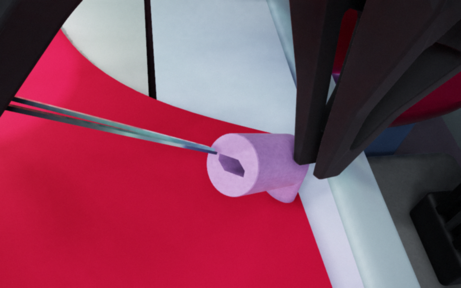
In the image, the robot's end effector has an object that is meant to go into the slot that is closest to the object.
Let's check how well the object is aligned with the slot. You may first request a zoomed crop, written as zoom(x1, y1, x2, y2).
zoom(140, 110, 270, 240)
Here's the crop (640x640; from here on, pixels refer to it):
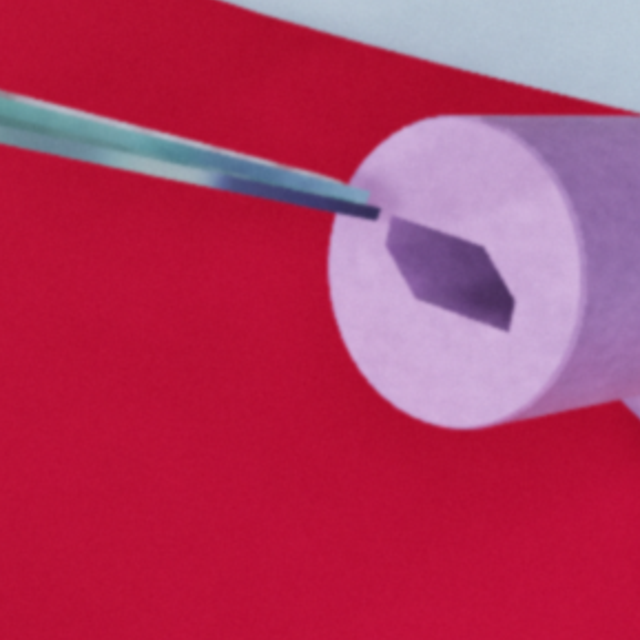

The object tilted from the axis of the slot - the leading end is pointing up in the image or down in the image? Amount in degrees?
Down, 9°

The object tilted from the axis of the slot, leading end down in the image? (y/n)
Yes

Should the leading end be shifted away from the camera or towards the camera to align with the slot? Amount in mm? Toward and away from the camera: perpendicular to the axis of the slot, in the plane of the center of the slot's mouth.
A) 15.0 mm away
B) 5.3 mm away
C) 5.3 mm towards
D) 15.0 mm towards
C

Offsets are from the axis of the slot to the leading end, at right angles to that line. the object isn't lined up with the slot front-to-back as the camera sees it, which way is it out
back, away from the camera

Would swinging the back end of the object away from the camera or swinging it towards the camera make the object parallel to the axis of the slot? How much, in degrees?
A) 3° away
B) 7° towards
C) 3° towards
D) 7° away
A

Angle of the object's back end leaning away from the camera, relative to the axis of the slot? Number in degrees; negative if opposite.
-3
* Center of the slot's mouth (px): [449, 272]
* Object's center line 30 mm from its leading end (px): [64, 130]
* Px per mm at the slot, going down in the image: 13.7
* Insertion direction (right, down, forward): [0.58, -0.02, 0.81]
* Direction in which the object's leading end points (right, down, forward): [0.54, 0.15, 0.83]
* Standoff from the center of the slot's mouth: 4.4 mm
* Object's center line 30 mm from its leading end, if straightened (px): [46, 211]
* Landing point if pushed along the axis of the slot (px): [386, 196]
